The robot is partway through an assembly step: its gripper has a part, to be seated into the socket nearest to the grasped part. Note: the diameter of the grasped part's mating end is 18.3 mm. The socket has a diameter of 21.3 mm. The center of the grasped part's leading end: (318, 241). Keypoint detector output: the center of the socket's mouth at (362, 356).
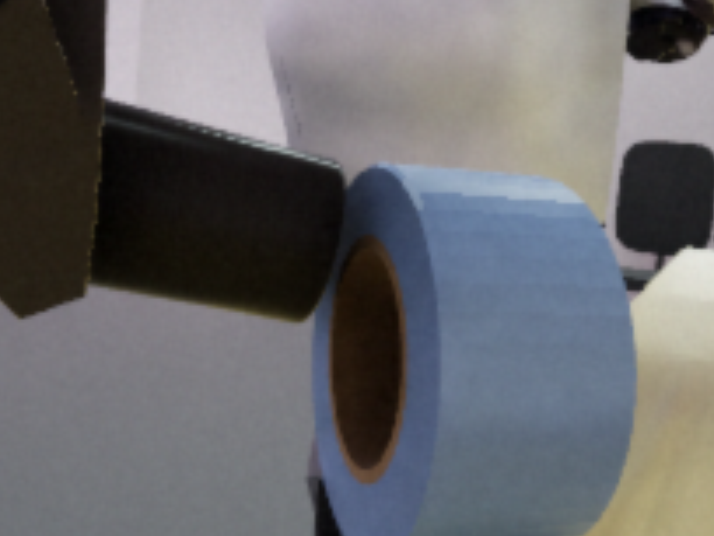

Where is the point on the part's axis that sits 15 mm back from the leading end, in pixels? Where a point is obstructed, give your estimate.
(179, 210)

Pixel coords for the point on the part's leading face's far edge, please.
(298, 246)

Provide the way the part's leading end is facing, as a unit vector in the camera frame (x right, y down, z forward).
[0.91, 0.23, 0.35]

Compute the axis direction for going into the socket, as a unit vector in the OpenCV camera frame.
[0.93, 0.06, 0.37]

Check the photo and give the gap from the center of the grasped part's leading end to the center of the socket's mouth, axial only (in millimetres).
3

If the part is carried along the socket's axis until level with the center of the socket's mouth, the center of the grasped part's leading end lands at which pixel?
(340, 242)

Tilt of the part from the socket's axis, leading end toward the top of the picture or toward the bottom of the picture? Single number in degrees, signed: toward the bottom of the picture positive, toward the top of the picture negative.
10

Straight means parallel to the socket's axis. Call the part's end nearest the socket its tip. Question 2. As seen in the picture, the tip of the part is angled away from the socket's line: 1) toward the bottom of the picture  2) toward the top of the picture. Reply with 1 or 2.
1

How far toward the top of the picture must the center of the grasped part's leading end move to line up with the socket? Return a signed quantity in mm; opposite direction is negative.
-12

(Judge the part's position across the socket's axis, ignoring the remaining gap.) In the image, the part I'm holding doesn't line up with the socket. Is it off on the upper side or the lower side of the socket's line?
upper

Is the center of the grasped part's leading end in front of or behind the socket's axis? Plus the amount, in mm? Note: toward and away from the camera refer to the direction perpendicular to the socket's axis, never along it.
8 mm behind
